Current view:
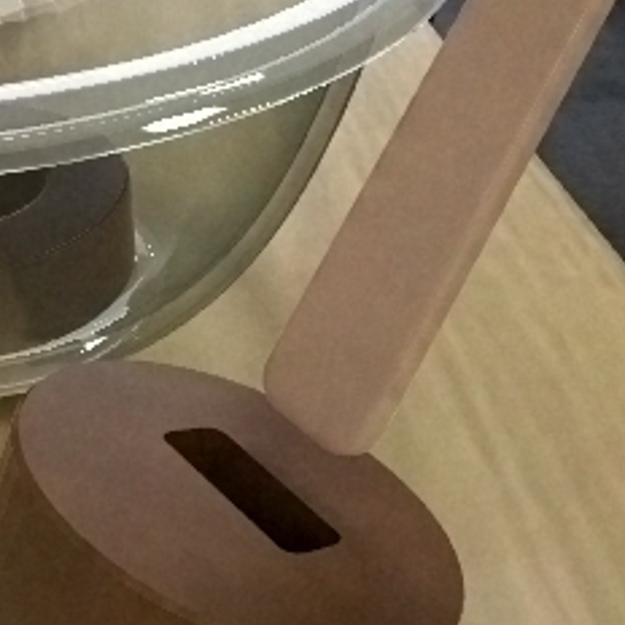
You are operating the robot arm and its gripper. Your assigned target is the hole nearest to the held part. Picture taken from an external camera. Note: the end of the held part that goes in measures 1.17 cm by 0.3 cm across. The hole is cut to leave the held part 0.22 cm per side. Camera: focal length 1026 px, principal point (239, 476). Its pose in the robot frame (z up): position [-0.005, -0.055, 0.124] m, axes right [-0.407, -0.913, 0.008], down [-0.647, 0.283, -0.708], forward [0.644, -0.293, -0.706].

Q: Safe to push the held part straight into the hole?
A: No. Swing the held part's tail end 3 degrees closer to the camera, pivoting on its leading end. Shift the held part 1.9 mm left and 4.1 mm closer to the camera. Then push it straight in.

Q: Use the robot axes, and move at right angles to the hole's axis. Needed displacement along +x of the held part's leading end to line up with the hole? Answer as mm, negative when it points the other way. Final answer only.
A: -1.8

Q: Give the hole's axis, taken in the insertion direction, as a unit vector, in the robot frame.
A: [-0.07, 0.45, -0.89]

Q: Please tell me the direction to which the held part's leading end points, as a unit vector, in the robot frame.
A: [-0.08, 0.49, -0.87]

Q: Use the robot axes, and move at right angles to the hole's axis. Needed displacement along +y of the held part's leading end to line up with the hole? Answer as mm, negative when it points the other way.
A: +3.7
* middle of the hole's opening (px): (250, 486)
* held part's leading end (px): (305, 428)
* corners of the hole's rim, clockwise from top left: (156, 432), (217, 425), (347, 541), (289, 557)
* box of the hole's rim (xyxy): [156, 425, 347, 557]
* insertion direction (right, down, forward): [-0.39, 0.80, 0.46]
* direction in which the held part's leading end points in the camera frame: [-0.42, 0.81, 0.41]
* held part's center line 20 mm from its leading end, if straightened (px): (420, 202)
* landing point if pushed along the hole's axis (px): (281, 476)
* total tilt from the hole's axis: 3 degrees
